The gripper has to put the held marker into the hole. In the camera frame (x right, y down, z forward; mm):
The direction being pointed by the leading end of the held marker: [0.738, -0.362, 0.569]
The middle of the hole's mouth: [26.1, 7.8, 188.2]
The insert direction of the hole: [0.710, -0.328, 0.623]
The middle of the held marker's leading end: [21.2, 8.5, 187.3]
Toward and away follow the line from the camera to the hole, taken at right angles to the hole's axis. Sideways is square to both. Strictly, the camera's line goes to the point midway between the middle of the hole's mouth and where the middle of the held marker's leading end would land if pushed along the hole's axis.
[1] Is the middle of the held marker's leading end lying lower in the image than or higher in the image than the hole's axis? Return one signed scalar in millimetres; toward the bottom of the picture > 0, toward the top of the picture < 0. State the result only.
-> -1.7
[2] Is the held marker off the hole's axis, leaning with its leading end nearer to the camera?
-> yes
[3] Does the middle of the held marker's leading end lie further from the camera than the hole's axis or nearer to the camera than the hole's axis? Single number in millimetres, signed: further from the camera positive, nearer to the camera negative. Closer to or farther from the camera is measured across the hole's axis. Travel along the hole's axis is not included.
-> 2.1
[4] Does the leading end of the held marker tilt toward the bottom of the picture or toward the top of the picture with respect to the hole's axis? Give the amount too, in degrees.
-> up, 0.6 deg
